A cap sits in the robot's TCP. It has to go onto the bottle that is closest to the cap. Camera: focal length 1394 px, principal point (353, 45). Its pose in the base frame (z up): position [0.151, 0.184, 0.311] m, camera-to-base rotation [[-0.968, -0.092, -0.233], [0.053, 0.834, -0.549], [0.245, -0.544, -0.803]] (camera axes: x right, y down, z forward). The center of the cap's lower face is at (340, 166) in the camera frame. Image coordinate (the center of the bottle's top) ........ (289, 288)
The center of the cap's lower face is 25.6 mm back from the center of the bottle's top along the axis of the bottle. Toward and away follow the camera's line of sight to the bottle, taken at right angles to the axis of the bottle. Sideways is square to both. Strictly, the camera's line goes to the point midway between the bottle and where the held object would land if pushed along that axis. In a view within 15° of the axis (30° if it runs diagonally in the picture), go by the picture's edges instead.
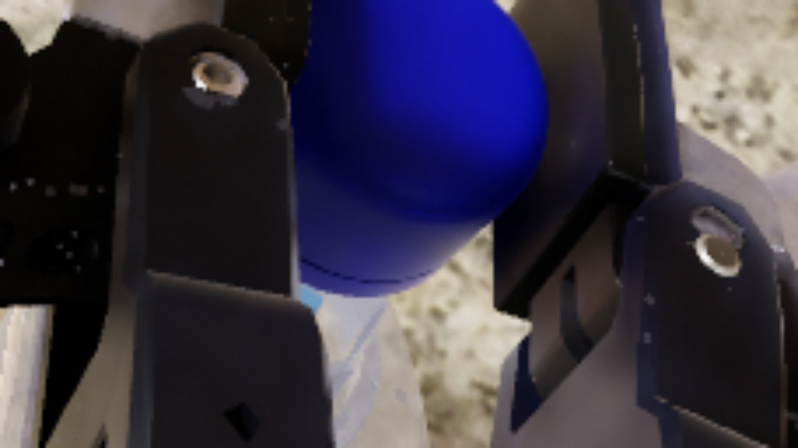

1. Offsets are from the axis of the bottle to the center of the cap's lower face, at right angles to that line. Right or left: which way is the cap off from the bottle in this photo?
It's off to the left.
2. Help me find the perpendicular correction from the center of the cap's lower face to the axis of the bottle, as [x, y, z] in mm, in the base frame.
[0.0, 2.4, 0.0]
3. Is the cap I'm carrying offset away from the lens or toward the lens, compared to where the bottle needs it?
It's offset away from the lens.
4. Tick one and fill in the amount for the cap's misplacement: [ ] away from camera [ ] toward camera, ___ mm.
Away from camera, 2.1 mm
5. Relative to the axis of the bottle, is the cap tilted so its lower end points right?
No
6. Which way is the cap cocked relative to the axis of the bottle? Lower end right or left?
Left
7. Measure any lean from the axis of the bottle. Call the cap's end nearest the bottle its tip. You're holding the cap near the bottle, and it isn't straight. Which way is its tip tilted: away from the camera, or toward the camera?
toward
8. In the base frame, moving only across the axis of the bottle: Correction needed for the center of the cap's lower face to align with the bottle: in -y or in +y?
+y
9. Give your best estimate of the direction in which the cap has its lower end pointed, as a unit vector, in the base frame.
[0.15, 0.00, -0.99]
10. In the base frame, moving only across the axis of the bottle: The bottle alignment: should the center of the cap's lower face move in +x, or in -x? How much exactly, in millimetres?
0.0 mm
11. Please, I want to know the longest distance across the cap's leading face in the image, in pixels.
284 px
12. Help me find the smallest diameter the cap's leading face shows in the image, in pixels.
229 px
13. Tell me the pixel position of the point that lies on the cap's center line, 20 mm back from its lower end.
(422, 66)
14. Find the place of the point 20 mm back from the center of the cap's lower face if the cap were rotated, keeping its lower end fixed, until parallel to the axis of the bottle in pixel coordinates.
(392, 62)
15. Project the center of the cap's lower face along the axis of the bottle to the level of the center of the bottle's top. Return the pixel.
(288, 269)
